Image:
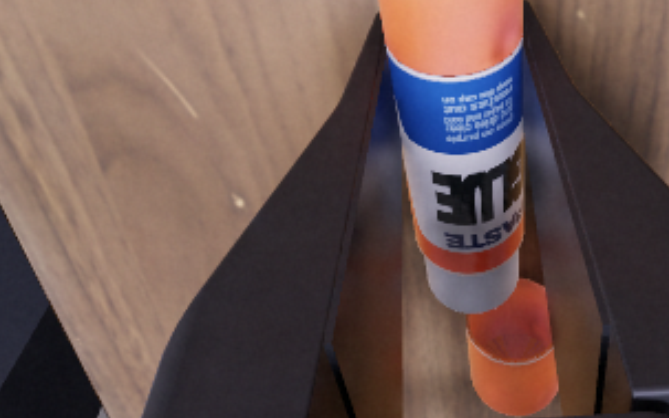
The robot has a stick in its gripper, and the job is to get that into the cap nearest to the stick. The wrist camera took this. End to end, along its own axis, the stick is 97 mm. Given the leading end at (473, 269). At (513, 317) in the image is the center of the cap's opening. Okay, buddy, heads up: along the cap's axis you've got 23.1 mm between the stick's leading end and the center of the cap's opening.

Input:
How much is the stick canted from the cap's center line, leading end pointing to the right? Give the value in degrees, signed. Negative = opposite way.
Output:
0

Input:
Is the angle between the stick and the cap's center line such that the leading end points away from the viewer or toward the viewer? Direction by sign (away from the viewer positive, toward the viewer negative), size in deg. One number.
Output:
8

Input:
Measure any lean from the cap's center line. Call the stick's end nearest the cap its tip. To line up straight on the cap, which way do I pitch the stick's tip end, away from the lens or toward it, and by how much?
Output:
Toward the lens, 8°

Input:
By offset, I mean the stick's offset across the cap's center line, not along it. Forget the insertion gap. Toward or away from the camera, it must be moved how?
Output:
Away from the camera

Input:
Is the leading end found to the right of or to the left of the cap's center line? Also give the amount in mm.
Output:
left, 10.4 mm

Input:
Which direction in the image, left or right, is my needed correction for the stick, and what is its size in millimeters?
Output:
Right, 10.4 mm
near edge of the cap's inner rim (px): (517, 359)
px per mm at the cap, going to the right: 3.6
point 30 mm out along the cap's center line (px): (511, 240)
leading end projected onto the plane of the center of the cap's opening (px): (477, 327)
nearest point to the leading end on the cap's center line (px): (511, 259)
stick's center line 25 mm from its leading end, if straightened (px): (467, 198)
